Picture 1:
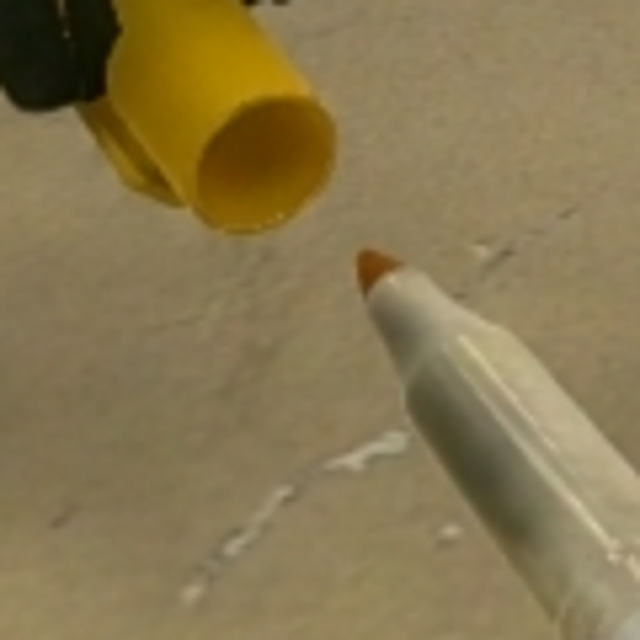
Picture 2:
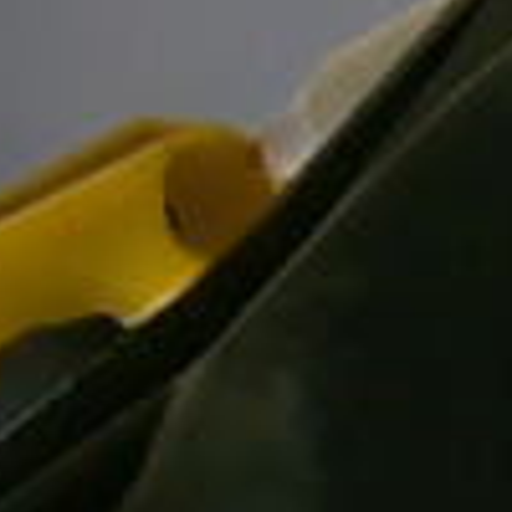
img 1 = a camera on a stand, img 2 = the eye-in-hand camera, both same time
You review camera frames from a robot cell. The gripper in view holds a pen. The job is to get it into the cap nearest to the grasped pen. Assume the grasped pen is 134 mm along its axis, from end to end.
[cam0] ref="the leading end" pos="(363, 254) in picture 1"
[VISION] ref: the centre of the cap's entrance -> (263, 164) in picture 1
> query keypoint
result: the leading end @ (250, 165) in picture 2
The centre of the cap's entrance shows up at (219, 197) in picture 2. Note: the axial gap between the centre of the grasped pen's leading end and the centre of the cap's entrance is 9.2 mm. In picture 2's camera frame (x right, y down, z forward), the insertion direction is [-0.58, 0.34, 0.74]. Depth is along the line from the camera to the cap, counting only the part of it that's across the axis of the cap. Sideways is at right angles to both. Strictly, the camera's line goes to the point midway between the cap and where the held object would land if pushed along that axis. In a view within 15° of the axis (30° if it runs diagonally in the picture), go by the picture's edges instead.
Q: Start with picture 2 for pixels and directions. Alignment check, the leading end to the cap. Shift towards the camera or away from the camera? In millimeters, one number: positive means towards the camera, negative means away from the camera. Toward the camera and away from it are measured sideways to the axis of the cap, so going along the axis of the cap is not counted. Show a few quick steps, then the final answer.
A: Picture 2: leading end at (250, 165), cap at (219, 197)
Picture 1: leading end at (363, 254), cap at (263, 164)
Let g be the gap along the axis, d the offset away from picture 2's camera, and s the offset downward in picture 2
s ≈ -1.0 mm
In picture 2 it looks 2.8 mm out along the axis: 0.56 g + 0.83 d = 2.8
In picture 1 it looks 8.1 mm out along the axis: 0.67 g - 0.48 d - 0.56 s = 8.1
Solving: g = 9.2 mm, d = -2.8 mm
Answer: -2.8

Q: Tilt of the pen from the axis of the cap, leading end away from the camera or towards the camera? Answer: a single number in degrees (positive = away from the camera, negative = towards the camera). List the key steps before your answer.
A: Leading end at (250, 165)
10 mm back along its center line: (331, 124)
If it were straight, that would be at (330, 124)
The difference has a component of 0.3 px away from the camera
At about 12.43 px/mm, that's 0.3 / 12.43 = 0.0 mm
Its tail end leans asin(0.0 / 10) = 0° that way
Answer: 0

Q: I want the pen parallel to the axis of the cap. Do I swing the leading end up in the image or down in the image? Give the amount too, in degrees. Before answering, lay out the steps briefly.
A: Leading end at (250, 165)
10 mm back along its center line: (331, 124)
If it were straight, that would be at (330, 124)
The difference has a component of 0.5 px down in the image
At about 15.52 px/mm, that's 0.5 / 15.52 = 0.0 mm
Its tail end leans asin(0.0 / 10) = 0° that way
Answer: 0°
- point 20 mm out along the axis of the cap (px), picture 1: (407, 352)
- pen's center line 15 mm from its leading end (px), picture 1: (481, 404)
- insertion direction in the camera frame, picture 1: [-0.40, -0.47, 0.79]
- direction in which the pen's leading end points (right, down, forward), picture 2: [-0.58, 0.34, 0.74]
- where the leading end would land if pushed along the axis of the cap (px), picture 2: (182, 200)
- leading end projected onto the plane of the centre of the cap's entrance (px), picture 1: (300, 174)

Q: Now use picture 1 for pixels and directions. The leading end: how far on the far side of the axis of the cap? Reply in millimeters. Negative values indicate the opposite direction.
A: 2.6
